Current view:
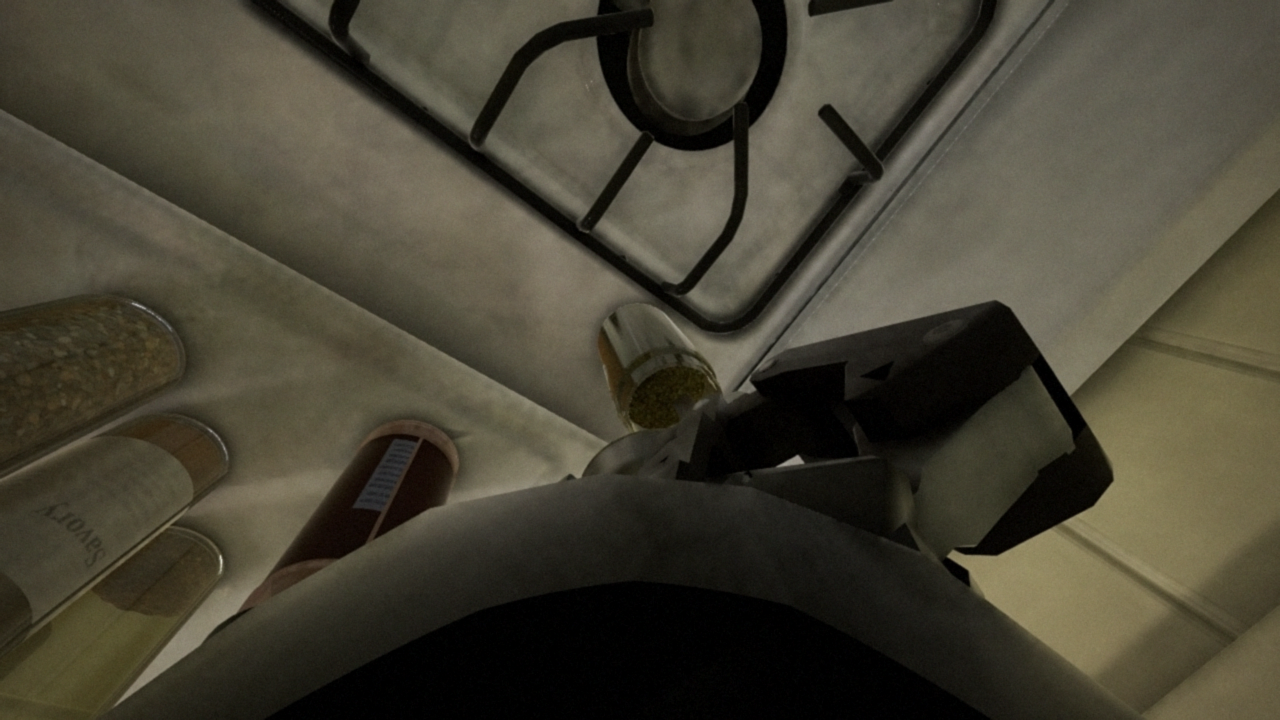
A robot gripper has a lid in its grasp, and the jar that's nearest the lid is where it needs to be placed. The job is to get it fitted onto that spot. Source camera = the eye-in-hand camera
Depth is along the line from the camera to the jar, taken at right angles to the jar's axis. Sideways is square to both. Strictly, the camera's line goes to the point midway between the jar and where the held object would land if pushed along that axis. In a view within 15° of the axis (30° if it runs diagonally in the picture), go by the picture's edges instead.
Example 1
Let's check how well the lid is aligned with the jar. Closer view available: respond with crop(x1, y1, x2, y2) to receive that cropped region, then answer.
crop(440, 280, 770, 610)
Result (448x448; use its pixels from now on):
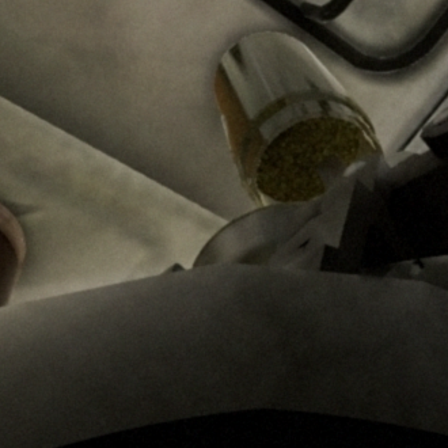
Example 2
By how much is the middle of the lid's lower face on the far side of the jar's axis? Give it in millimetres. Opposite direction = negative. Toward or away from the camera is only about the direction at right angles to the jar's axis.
2.6
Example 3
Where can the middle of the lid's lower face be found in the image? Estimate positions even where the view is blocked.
(283, 283)
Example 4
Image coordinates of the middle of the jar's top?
(318, 175)
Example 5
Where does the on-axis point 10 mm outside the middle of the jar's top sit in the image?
(327, 192)
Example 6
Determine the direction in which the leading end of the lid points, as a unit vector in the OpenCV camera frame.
[-0.18, -0.37, 0.91]
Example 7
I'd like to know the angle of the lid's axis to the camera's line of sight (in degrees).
40 degrees
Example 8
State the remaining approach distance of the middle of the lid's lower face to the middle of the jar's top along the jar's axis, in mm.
34.7 mm
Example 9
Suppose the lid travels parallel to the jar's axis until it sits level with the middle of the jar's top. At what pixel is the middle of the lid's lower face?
(259, 209)
